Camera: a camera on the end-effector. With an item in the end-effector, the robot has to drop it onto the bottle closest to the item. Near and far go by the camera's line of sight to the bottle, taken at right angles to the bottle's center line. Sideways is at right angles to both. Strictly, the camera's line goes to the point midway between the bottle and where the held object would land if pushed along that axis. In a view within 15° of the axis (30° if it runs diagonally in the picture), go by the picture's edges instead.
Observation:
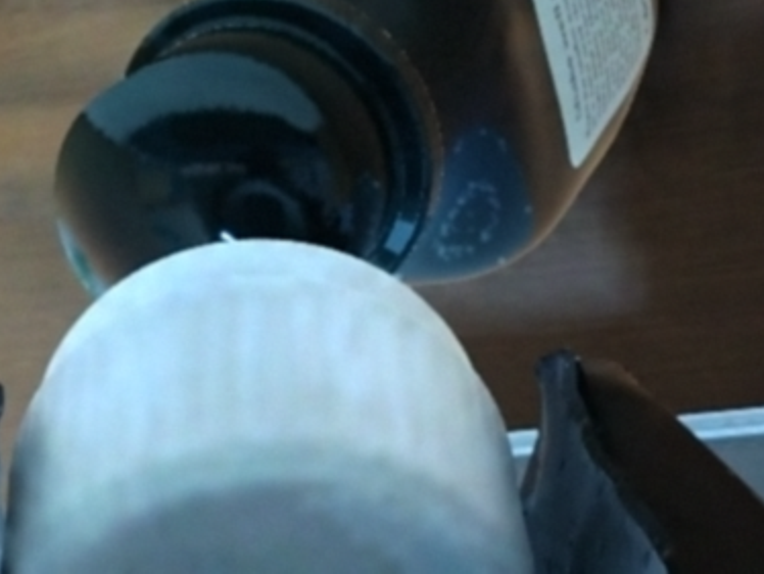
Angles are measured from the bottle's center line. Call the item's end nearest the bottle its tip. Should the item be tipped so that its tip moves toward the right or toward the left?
Its tip should move toward the right.
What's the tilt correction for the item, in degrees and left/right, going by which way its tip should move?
22° right
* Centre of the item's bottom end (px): [259, 434]
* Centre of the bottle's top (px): [188, 220]
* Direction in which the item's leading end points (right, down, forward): [0.00, -0.34, 0.94]
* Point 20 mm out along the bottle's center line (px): [55, 335]
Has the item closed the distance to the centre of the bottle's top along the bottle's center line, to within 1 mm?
No
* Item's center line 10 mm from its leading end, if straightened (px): [191, 517]
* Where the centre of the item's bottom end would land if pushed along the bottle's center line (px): [351, 319]
